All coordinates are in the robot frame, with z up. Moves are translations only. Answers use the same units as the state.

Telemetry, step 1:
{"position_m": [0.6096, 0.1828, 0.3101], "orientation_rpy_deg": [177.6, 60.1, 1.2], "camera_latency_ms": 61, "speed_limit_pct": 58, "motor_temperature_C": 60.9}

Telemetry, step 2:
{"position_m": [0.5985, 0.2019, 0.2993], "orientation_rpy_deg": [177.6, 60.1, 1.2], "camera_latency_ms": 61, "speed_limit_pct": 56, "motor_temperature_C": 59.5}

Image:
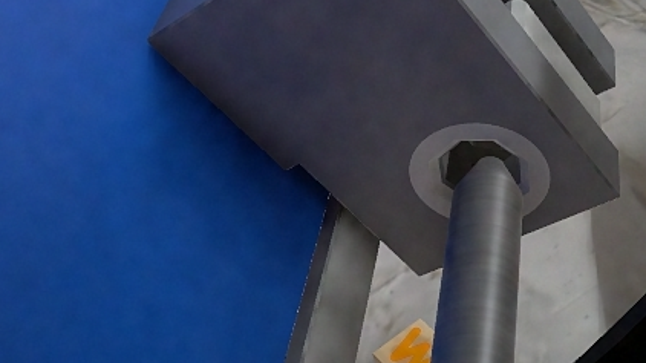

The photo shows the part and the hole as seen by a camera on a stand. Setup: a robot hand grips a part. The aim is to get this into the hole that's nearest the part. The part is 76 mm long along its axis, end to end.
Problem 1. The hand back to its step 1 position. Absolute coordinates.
[0.6096, 0.1828, 0.3101]
